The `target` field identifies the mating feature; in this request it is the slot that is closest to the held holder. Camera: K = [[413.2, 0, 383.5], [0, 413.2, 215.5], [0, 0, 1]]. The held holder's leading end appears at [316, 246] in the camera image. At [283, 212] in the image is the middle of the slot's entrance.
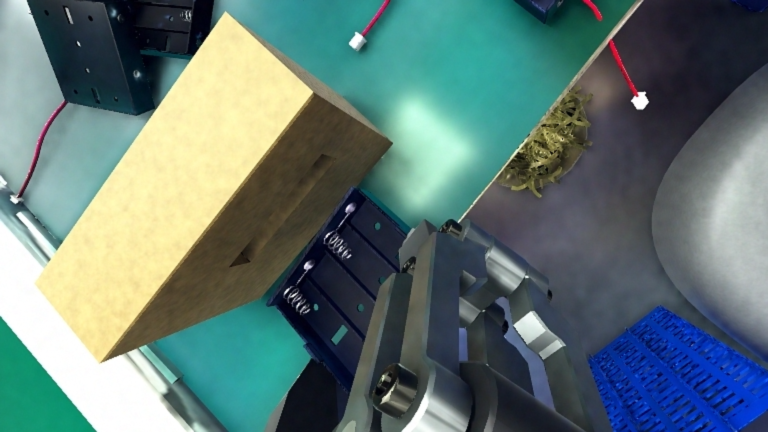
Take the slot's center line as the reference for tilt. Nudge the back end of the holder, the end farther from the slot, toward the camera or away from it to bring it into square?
Away from it
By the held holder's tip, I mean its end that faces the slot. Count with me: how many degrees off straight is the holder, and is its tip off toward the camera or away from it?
13 degrees, away from the camera.
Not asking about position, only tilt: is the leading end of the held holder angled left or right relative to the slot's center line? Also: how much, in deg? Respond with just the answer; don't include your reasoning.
Right, 1°
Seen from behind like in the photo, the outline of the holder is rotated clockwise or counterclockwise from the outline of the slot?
counterclockwise
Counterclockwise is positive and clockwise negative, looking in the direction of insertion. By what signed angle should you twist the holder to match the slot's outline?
-2°
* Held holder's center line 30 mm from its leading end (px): [364, 296]
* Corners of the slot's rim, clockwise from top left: [321, 153], [336, 158], [250, 262], [228, 267]
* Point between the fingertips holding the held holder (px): [370, 292]
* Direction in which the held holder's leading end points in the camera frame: [-0.68, -0.62, 0.39]
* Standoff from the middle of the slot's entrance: 21.1 mm
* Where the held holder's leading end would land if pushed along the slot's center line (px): [282, 212]
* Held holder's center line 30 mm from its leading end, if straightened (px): [367, 297]
